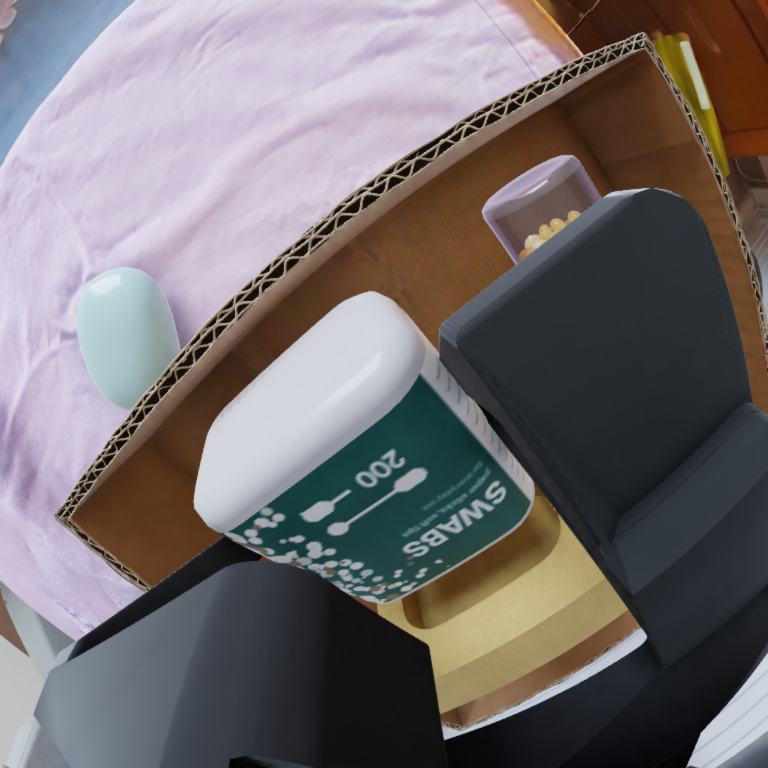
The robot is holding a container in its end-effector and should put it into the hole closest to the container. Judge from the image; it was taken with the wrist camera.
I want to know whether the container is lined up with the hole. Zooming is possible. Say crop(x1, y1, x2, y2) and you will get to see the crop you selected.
crop(100, 240, 570, 710)
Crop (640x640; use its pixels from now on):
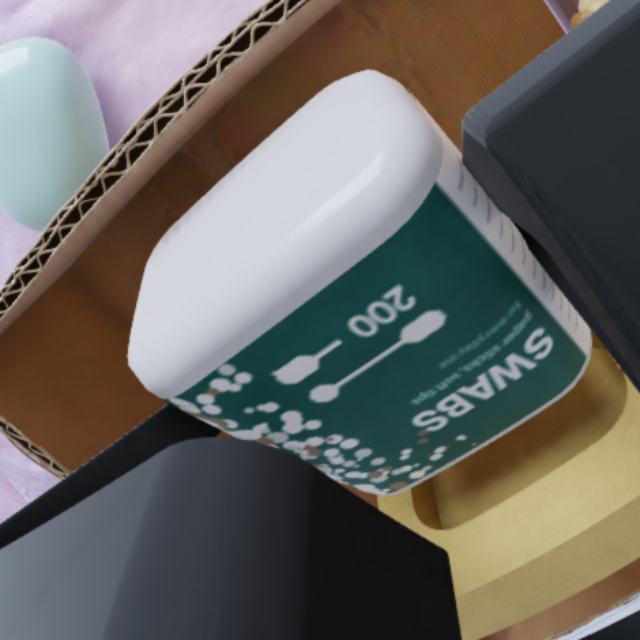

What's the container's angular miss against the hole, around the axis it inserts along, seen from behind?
2 degrees clockwise

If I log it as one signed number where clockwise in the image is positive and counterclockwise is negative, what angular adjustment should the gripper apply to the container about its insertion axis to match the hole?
-2°

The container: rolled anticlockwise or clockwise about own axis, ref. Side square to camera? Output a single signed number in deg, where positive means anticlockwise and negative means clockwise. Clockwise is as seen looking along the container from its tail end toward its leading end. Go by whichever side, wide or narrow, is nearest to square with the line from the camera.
-25

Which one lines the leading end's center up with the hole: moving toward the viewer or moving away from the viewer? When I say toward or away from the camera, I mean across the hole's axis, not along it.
away

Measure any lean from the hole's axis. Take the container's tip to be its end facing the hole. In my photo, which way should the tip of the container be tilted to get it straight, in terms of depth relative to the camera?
Toward the camera

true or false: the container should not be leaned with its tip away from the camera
true

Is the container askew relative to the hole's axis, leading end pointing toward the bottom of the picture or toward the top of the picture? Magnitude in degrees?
up, 4 degrees

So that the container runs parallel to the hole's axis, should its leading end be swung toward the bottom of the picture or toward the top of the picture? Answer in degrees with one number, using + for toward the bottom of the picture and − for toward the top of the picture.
4
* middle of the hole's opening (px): (505, 425)
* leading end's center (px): (451, 375)
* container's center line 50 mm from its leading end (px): (292, 253)
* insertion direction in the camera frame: [0.64, 0.69, 0.33]
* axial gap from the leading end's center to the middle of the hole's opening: 27.5 mm
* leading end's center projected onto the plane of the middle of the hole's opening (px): (514, 430)
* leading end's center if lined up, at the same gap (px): (443, 370)
